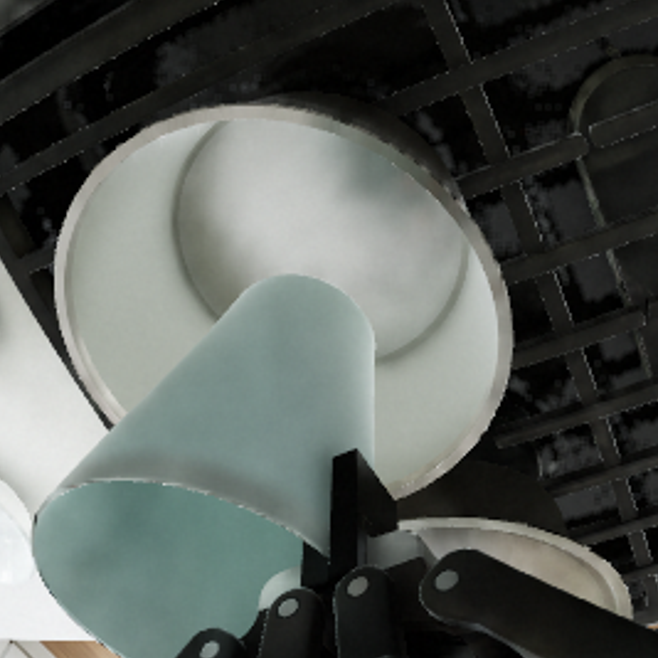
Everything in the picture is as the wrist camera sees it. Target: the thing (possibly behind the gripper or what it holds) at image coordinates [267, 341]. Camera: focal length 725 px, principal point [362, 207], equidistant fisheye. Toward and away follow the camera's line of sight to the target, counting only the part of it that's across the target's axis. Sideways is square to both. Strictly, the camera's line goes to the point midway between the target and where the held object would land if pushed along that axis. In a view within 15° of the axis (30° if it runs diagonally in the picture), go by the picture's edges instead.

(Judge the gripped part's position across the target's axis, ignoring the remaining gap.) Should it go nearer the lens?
No
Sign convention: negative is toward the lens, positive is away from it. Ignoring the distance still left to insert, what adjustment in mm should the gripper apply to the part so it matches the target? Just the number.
11.4
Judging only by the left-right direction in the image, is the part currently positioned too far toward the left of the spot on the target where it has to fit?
No
